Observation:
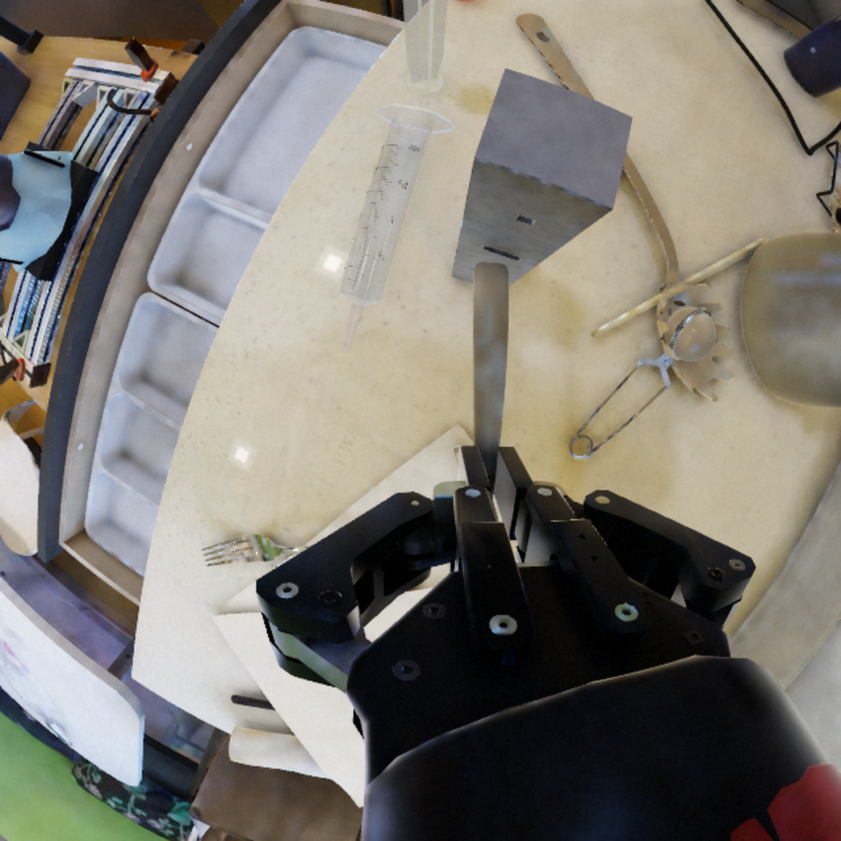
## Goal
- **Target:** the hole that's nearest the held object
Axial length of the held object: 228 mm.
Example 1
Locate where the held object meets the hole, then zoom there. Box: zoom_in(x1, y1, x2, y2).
zoom_in(380, 180, 580, 380)
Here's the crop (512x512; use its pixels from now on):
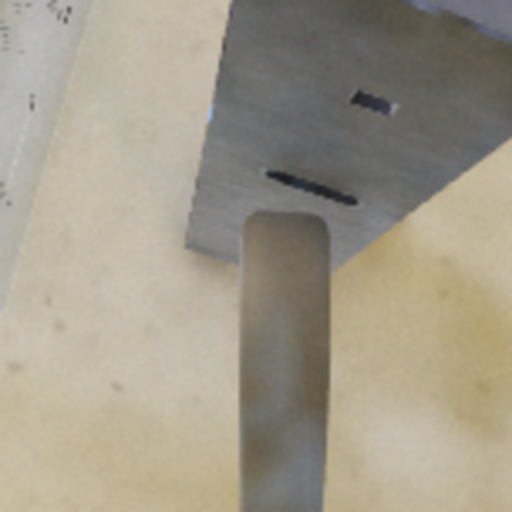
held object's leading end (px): (285, 212)
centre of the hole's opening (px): (312, 188)
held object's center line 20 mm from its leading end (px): (284, 330)
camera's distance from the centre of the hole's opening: 18.5 cm
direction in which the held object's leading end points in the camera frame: [0.03, -1.00, -0.09]
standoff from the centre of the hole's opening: 7.4 mm
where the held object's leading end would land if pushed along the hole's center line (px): (298, 171)
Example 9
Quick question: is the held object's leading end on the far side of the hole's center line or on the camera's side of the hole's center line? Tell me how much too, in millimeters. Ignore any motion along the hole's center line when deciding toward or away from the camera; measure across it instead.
Unclear from this view: probably between 14.0 mm to the camera's side and 4.0 mm to the camera's side. I'd look again from closer, or from another side.
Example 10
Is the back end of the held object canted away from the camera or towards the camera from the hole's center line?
towards
